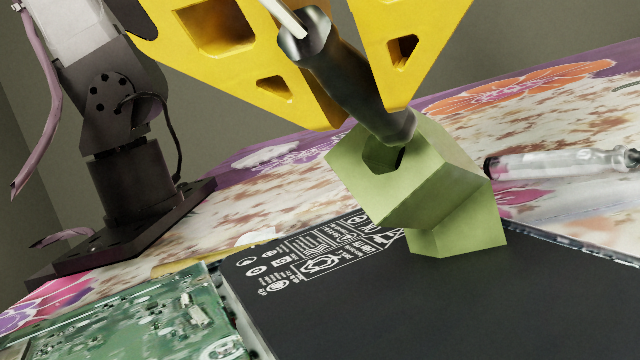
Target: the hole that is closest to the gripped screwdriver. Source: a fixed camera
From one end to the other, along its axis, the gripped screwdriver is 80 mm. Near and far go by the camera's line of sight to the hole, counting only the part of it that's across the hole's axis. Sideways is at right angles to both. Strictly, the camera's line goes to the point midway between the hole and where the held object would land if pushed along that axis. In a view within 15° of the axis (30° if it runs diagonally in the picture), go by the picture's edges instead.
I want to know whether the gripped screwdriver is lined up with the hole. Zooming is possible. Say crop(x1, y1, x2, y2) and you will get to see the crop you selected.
crop(310, 20, 530, 240)
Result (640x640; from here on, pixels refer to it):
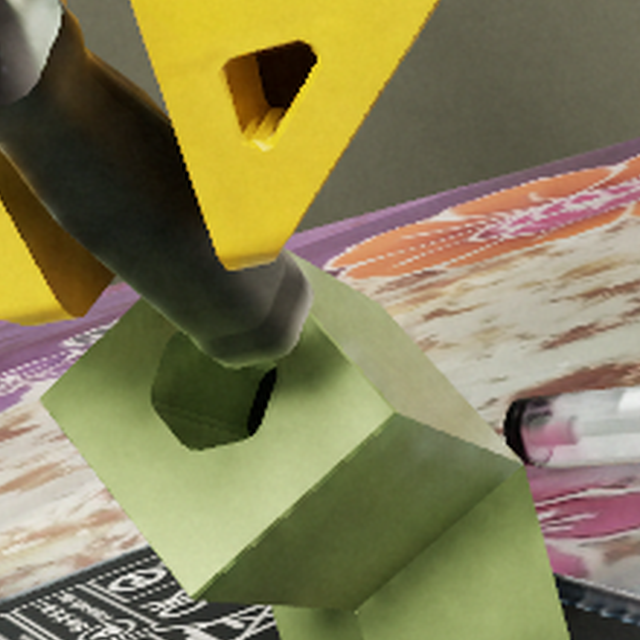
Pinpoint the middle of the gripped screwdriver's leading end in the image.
(257, 314)
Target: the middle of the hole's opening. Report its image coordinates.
(212, 384)
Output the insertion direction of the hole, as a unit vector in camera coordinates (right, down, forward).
[0.47, 0.09, 0.88]
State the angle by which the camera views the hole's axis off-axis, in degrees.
24 degrees
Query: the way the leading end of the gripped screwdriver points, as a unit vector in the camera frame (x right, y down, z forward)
[0.40, 0.21, 0.89]
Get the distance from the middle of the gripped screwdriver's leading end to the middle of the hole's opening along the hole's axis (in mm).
9.6 mm
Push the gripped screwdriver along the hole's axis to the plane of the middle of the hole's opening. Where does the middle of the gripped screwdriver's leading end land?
(298, 333)
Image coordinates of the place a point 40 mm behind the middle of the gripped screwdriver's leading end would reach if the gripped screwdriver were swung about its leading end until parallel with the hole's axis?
(8, 199)
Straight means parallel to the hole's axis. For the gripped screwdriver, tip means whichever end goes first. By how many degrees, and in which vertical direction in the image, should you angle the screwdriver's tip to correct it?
8° up
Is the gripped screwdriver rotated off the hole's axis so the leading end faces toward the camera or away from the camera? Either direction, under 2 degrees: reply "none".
none
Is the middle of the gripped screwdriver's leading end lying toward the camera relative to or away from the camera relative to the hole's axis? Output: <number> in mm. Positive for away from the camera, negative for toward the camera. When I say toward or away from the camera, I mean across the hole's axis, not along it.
-5.4
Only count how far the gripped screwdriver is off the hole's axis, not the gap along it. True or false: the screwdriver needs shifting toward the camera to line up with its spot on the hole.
False
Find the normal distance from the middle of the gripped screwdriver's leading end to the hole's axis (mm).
8.5 mm
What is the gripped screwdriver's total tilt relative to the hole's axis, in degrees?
8 degrees
